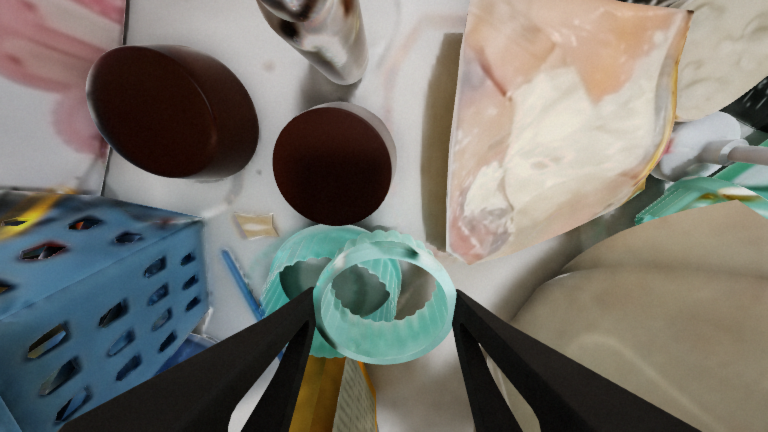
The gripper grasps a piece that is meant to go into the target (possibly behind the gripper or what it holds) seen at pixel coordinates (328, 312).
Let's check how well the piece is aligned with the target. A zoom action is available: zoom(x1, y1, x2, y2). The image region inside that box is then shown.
zoom(170, 10, 580, 420)
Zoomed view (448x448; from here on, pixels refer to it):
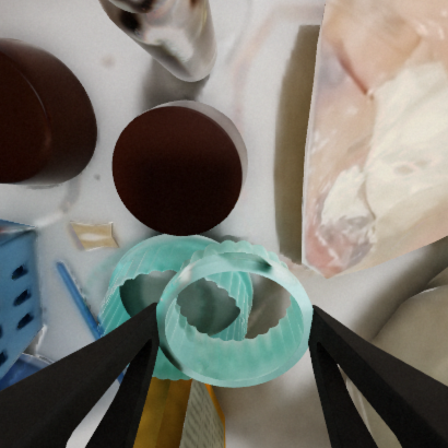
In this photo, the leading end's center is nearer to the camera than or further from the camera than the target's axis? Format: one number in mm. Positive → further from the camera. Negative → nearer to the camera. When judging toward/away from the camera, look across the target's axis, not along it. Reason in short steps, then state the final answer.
Leading end at (233, 295), target at (172, 330)
Gap along the axis ≈ 1.6 mm
Pushed straight in, it lands at (233, 293)
Its miss has a component of 44.5 px nearer to the camera
Scale that way ≈ 1.5 px/mm
Offset = 44.5 / 1.5 = 29.7 mm
=> -29.7
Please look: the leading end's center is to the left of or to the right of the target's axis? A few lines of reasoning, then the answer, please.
Leading end at (233, 295), target at (172, 330)
Gap along the axis ≈ 1.6 mm
Pushed straight in, it lands at (233, 293)
Its miss has a component of 54.8 px to the right
Scale that way ≈ 1.89 px/mm
Offset = 54.8 / 1.89 = 29.0 mm
=> right
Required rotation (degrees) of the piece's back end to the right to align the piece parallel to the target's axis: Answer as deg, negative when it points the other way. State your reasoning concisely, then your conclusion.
Leading end at (233, 295)
20 mm back along its center line: (234, 324)
If it were straight, that would be at (234, 324)
The difference has a component of 0.0 px to the left
At about 2.28 px/mm, that's 0.0 / 2.28 = 0.0 mm
Its back end leans asin(0.0 / 20) = 0° that way
=> 0
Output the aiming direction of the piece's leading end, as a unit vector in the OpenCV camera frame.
[-0.01, -0.37, 0.93]
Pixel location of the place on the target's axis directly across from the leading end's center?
(172, 332)
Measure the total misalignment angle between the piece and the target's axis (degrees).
0°
